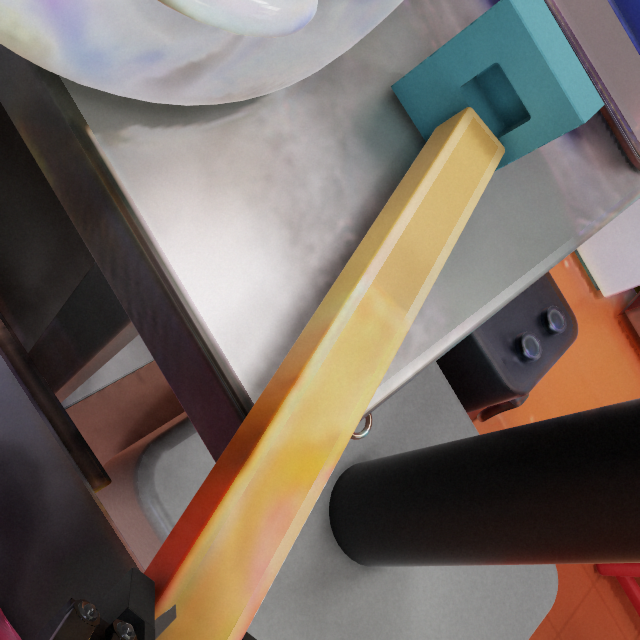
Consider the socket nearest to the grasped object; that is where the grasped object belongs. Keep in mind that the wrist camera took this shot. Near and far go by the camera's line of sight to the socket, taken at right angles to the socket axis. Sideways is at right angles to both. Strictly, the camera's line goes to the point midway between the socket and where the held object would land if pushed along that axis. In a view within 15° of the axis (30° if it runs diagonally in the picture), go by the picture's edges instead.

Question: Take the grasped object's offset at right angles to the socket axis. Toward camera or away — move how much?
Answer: 17 mm toward the camera.
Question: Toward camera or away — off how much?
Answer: 17 mm away from the camera.
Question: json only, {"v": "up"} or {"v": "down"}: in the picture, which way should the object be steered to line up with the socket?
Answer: {"v": "up"}
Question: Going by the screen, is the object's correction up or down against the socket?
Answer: The correction is up on the screen.
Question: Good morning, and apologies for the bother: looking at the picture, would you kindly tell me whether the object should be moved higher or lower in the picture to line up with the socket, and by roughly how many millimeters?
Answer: Higher, by 5 mm
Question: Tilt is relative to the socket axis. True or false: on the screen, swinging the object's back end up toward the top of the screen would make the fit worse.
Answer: False
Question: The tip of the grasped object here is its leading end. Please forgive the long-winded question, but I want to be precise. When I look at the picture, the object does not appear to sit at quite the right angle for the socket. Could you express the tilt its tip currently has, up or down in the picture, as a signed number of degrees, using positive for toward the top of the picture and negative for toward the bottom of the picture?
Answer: +13°
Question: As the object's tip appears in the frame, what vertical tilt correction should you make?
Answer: Tip tilted down
